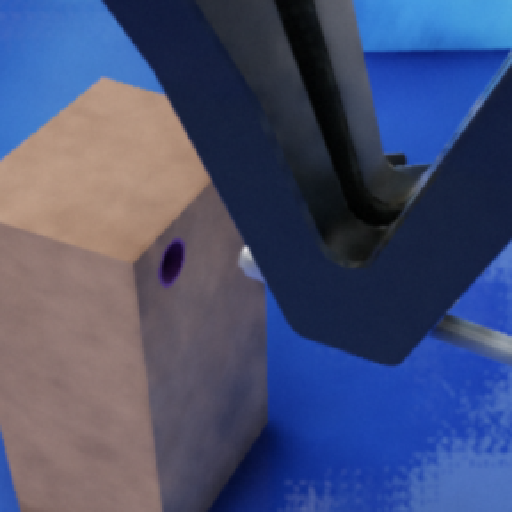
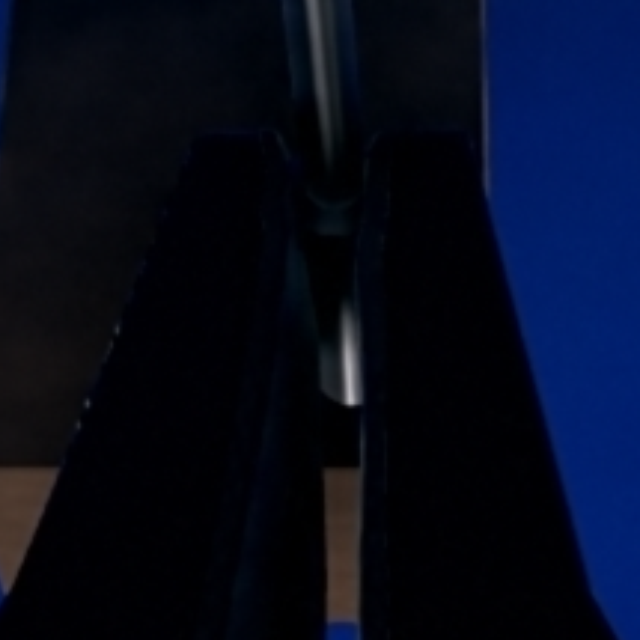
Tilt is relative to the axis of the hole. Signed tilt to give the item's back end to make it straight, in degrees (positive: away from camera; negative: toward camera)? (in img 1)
-2°

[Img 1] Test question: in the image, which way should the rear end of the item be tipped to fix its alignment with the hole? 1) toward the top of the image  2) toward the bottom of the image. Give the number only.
1

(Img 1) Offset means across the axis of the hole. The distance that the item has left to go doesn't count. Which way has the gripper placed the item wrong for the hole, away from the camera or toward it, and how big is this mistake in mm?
Toward the camera, 3.7 mm.

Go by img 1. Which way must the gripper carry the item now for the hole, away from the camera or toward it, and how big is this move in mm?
Away from the camera, 3.7 mm.

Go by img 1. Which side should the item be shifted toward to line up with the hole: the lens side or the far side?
the far side

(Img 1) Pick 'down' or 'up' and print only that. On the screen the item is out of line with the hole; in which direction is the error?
up

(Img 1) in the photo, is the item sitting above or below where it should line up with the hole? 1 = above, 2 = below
1
